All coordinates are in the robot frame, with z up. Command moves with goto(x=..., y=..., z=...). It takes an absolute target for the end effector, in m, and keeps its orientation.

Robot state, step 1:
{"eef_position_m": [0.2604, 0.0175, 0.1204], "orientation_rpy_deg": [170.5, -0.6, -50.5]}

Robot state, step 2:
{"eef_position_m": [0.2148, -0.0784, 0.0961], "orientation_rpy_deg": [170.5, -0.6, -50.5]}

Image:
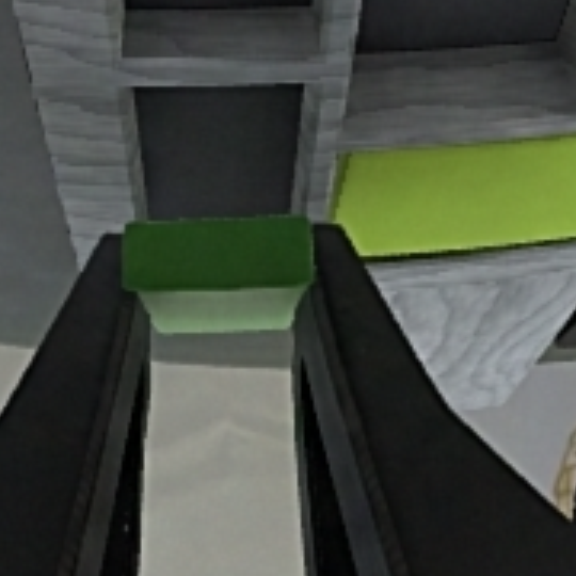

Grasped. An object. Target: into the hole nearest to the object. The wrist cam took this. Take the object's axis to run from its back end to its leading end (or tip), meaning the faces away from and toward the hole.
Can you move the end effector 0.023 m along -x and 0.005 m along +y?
goto(x=0.1918, y=-0.0734, z=0.0961)

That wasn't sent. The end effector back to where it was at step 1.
goto(x=0.2604, y=0.0175, z=0.1204)

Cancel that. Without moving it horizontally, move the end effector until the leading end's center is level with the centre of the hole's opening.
goto(x=0.2148, y=-0.0784, z=0.0874)
